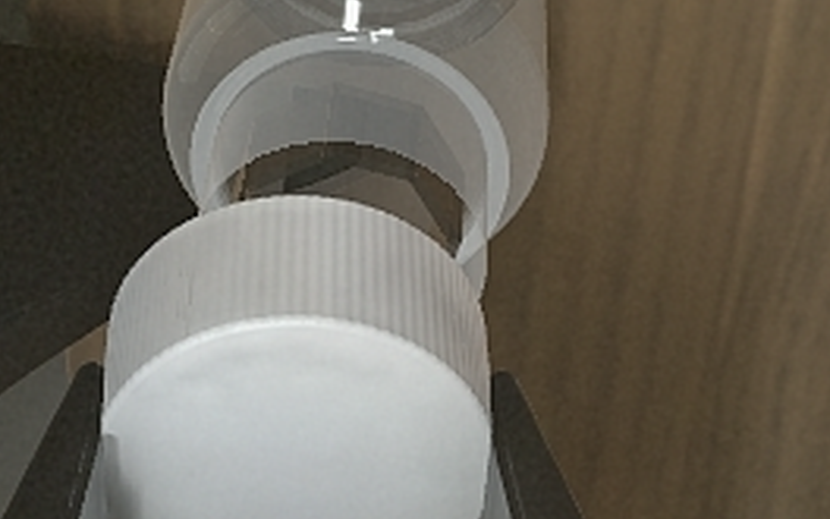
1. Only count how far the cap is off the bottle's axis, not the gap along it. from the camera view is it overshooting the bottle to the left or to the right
to the left

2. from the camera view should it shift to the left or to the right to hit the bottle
to the right

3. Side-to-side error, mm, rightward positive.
-3.4 mm

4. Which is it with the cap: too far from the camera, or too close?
Too close to the camera, 5.1 mm.

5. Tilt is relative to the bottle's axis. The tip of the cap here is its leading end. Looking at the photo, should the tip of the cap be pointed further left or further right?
It should be pointed further right.

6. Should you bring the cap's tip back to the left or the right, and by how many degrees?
The right, 4°
